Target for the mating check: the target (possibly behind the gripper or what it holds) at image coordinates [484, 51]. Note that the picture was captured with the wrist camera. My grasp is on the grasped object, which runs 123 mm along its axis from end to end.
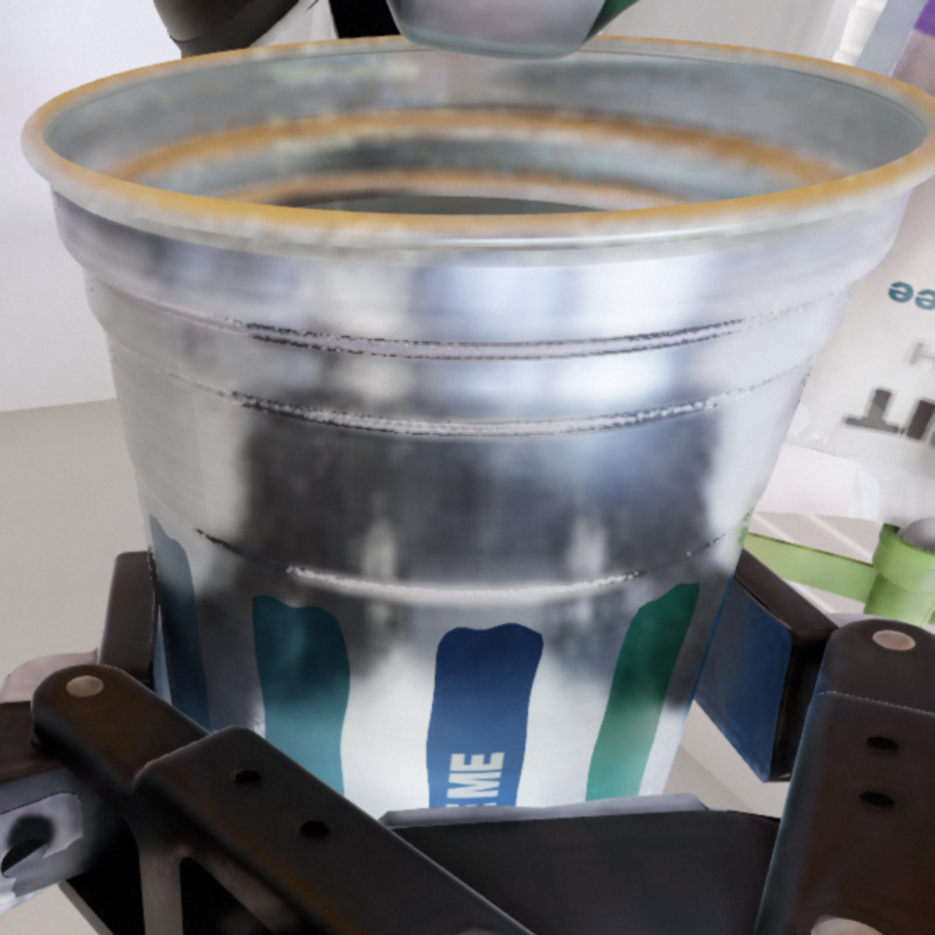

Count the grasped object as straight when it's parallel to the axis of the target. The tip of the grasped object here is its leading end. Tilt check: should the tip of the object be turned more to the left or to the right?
right
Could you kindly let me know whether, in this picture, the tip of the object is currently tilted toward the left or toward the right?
The tip is tilted toward the left.
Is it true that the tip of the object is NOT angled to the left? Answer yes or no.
no
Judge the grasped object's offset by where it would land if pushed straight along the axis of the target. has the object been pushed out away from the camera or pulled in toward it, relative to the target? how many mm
pushed out away from the camera, 6.3 mm
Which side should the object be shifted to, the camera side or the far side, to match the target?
The camera side, 6.3 mm.
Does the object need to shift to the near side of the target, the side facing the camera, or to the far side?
near
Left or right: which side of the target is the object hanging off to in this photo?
left
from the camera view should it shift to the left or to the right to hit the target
to the right
